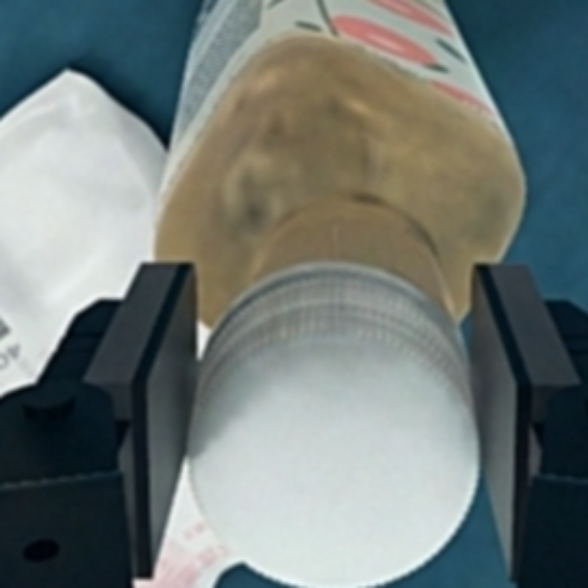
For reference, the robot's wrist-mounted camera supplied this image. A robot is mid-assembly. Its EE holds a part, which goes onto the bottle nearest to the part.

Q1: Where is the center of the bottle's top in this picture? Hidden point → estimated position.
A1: (355, 363)

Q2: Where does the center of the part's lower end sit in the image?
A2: (333, 388)

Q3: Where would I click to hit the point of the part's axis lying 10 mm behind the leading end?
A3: (333, 427)

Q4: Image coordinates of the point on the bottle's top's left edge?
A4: (245, 375)

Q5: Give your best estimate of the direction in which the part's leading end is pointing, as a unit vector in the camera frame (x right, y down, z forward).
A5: [0.01, -0.20, 0.98]

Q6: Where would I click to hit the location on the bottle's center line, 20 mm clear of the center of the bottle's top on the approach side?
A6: (365, 452)

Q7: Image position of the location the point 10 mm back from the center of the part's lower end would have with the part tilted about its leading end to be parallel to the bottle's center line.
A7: (337, 434)

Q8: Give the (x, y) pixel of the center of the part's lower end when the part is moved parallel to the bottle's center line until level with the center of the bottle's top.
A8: (330, 350)

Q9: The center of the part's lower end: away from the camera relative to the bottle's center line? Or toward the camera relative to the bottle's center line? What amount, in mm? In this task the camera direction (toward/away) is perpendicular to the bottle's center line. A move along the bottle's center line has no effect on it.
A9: 3 mm toward

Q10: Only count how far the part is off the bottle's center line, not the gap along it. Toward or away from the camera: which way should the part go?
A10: Away from the camera

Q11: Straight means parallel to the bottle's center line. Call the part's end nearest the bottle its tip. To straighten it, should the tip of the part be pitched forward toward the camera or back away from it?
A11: The tip should be pitched forward toward the camera.

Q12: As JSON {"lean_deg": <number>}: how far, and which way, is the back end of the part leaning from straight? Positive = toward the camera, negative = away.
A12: {"lean_deg": 6}

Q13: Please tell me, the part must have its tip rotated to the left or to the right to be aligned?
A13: To the left.
